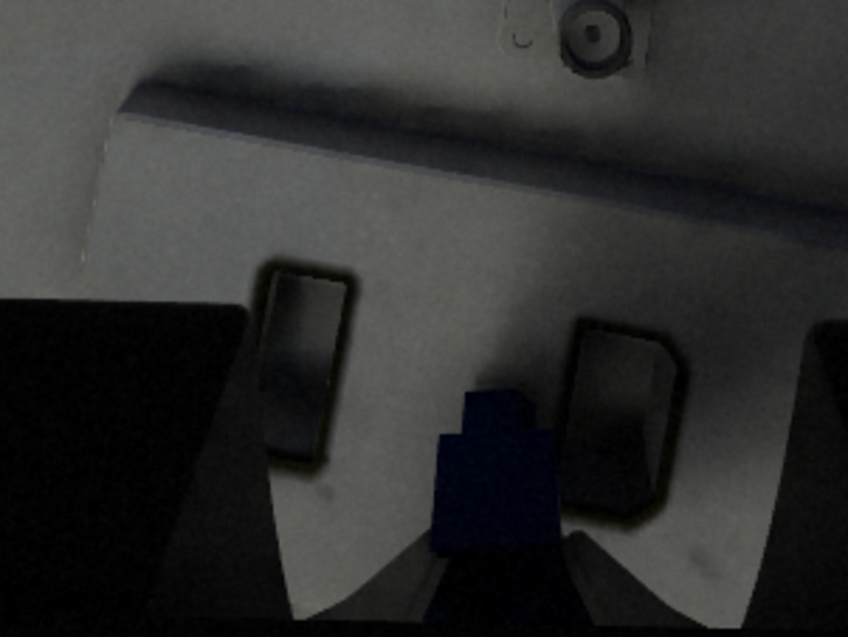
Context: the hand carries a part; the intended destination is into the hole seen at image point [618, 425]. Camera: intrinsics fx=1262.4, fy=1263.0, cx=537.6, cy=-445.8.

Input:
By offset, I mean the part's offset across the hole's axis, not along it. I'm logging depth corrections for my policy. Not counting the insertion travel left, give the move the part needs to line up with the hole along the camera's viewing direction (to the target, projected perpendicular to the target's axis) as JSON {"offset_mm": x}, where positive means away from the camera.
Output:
{"offset_mm": -2.0}
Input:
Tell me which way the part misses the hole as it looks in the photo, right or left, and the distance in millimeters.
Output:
Left, 13.0 millimeters
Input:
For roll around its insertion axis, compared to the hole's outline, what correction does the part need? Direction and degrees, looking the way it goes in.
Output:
Clockwise 14°
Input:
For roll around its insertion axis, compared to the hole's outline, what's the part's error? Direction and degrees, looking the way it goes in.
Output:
Counterclockwise 14°
